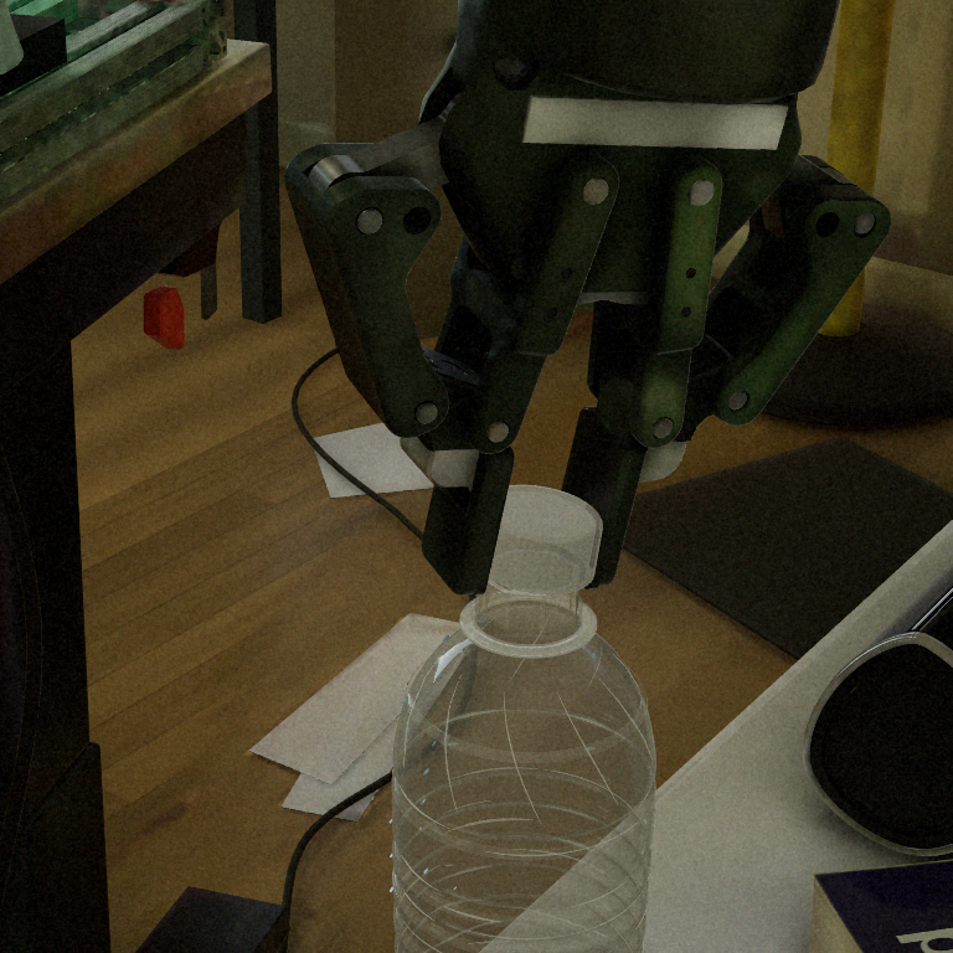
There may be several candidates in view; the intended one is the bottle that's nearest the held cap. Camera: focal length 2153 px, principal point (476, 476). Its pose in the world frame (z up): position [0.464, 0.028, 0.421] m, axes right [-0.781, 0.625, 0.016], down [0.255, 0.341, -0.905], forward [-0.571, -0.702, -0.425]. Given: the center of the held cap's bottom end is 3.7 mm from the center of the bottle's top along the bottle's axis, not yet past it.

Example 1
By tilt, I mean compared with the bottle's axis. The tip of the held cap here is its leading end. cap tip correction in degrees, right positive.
7.9
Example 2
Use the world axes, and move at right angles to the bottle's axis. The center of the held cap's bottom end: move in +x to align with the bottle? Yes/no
no
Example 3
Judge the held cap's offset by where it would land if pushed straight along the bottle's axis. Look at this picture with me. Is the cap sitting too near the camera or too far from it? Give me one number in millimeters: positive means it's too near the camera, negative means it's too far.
+3 mm
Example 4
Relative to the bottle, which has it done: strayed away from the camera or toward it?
toward
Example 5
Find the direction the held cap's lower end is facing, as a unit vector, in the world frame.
[0.11, -0.08, -0.99]
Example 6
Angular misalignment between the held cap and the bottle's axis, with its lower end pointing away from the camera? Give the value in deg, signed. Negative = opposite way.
-0.4
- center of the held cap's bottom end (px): (531, 563)
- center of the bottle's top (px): (529, 572)
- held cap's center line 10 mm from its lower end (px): (538, 525)
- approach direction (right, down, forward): [-0.02, 0.90, 0.43]
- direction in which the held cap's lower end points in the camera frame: [-0.15, 0.89, 0.42]
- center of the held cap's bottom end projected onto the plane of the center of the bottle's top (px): (531, 578)
